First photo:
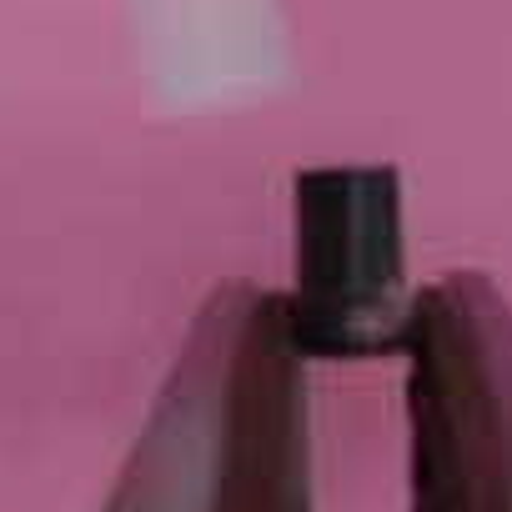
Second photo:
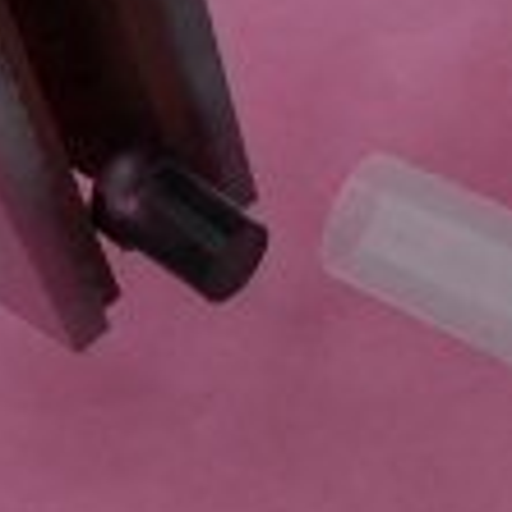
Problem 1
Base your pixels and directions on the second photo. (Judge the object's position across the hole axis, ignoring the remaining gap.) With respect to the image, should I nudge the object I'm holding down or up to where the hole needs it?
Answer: up
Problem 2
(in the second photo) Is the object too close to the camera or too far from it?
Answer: Too close
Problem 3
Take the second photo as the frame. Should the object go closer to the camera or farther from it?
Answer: Farther
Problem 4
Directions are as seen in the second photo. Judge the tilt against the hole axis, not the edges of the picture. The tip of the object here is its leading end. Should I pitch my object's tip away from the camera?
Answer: Yes.
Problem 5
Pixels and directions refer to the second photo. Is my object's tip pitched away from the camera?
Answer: No.
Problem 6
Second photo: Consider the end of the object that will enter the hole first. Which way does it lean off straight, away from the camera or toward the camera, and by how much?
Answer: Toward the camera, 4°
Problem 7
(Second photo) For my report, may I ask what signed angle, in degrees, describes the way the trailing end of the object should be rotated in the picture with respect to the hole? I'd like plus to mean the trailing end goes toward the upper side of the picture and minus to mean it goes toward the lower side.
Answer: -8°
